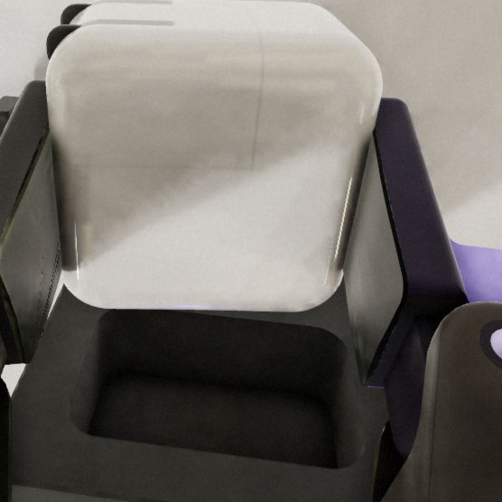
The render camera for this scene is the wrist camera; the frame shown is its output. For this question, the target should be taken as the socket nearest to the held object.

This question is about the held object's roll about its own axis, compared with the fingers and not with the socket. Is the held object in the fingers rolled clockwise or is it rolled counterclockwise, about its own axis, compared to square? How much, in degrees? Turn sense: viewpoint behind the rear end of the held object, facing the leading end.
6° counterclockwise
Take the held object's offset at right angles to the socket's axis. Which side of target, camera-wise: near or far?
Far.
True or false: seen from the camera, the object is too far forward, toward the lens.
False
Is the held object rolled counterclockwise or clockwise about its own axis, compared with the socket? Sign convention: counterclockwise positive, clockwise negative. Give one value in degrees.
8
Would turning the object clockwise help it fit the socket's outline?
Yes.
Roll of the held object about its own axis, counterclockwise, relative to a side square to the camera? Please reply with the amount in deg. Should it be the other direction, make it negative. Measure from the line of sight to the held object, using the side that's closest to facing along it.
5
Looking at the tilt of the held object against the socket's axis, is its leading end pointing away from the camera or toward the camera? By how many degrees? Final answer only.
1° away
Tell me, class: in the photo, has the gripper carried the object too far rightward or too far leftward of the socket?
It has carried it too far leftward.
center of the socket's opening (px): [216, 375]
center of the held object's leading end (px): [196, 269]
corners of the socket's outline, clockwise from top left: [104, 302], [344, 329], [370, 474], [58, 431]
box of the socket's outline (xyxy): [58, 302, 370, 474]
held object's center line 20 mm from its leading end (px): [202, 170]
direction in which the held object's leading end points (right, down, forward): [-0.03, 0.88, 0.48]
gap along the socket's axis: 15.4 mm
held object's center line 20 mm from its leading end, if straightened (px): [202, 169]
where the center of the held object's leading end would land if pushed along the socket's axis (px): [191, 335]
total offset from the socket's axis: 10.7 mm
